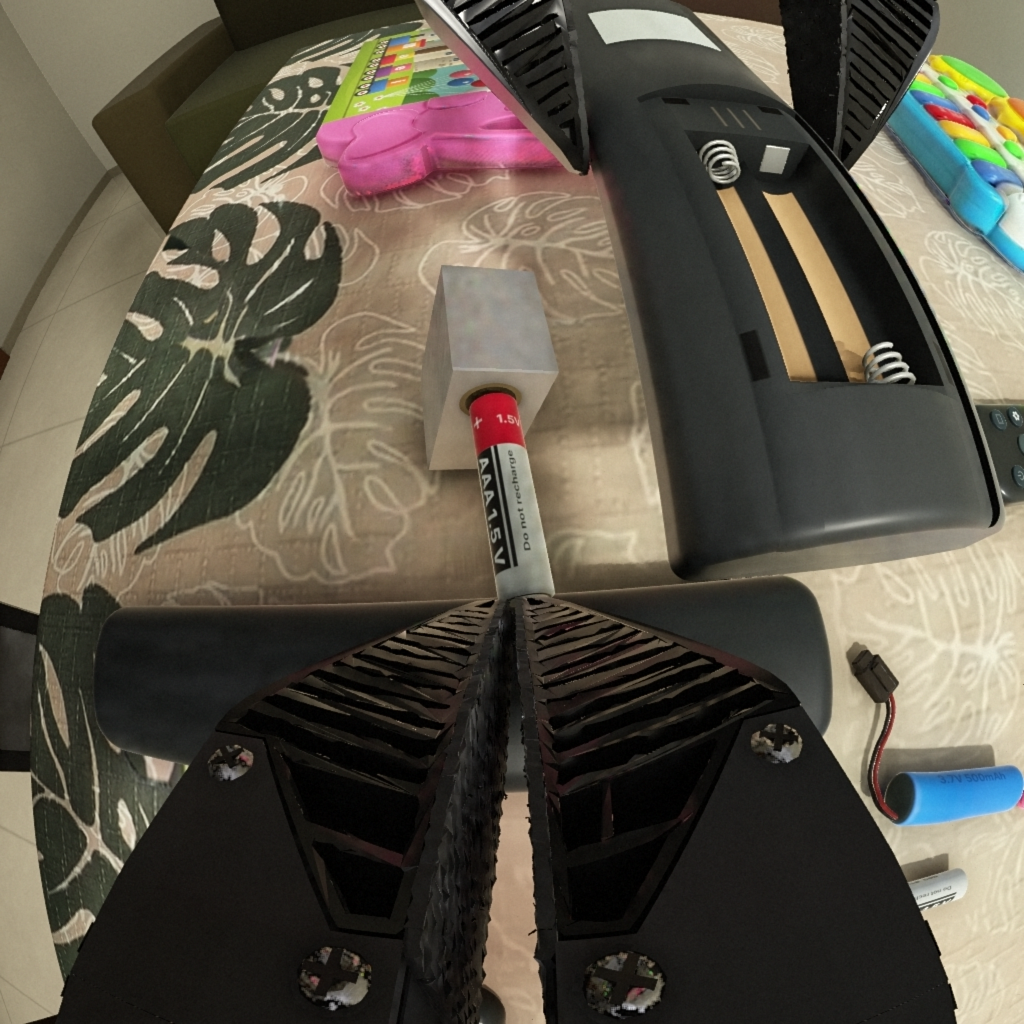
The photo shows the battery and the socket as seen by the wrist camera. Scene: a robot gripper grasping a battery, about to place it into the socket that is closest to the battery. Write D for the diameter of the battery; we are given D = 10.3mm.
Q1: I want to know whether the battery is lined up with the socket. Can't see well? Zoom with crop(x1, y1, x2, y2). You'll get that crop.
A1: crop(350, 320, 590, 560)
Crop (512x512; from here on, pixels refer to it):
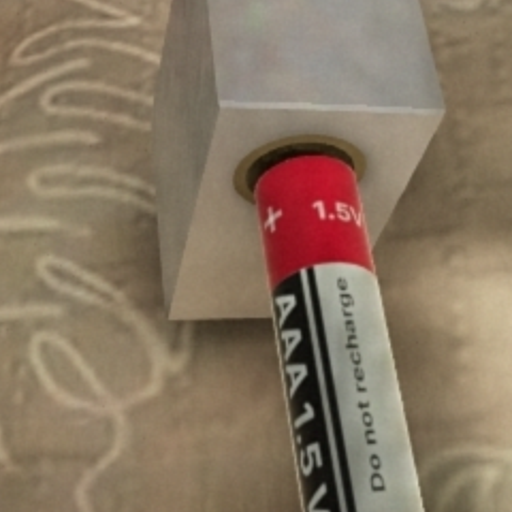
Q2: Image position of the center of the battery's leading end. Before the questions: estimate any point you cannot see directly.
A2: (303, 175)
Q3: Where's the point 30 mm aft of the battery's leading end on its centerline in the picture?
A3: (351, 445)
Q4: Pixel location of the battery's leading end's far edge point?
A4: (307, 203)
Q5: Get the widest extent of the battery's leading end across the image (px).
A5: 99 px
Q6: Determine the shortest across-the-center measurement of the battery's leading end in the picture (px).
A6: 59 px
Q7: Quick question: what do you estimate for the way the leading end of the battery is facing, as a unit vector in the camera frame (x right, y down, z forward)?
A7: [-0.16, -0.90, 0.41]
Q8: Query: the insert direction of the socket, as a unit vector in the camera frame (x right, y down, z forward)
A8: [-0.15, -0.92, 0.36]
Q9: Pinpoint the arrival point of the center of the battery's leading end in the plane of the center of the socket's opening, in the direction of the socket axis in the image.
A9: (301, 160)
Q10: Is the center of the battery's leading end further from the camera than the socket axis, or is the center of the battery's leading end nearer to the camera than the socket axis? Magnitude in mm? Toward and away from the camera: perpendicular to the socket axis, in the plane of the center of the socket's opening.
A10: nearer, 2.5 mm
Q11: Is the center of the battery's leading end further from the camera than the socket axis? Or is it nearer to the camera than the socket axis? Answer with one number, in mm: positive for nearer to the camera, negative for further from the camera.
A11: 2.5
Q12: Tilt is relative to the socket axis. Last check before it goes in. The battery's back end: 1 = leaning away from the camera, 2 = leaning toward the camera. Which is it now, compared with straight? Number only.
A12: 2
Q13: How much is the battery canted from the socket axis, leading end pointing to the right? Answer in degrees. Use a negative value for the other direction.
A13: -1
